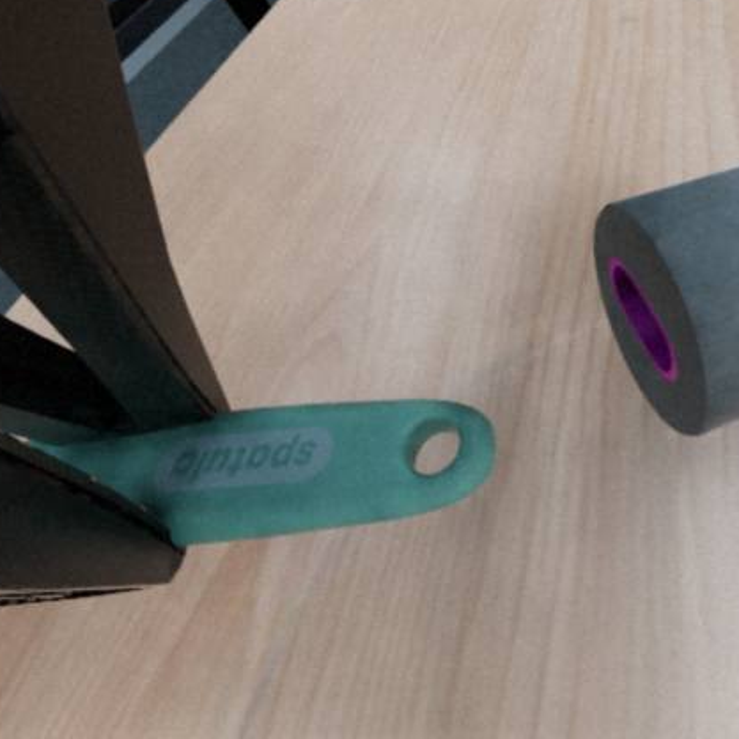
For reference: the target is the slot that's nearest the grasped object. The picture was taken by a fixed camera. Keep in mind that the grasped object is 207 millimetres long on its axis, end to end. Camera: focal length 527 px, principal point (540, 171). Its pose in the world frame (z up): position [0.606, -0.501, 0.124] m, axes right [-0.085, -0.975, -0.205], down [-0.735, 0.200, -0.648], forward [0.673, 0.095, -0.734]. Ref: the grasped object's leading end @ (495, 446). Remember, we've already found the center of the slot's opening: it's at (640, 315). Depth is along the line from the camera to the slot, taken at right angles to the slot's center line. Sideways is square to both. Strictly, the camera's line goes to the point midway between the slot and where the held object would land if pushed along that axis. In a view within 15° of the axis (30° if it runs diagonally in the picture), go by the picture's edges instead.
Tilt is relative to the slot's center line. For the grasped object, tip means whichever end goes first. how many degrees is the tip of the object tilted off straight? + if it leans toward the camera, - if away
+11.7°
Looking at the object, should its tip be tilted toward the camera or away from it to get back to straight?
away
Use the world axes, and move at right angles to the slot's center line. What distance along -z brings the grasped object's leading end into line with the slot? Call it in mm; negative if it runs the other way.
-7.4
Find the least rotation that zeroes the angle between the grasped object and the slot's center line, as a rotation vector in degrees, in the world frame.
[6, -2, 16]
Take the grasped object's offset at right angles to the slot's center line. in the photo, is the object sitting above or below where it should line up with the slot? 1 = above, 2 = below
2
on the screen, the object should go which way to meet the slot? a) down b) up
b
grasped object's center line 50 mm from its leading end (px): (150, 480)
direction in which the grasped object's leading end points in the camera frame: [0.99, -0.12, -0.04]
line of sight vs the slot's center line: 70.9 degrees
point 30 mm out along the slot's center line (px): (444, 382)
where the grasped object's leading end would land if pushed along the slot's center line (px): (657, 384)
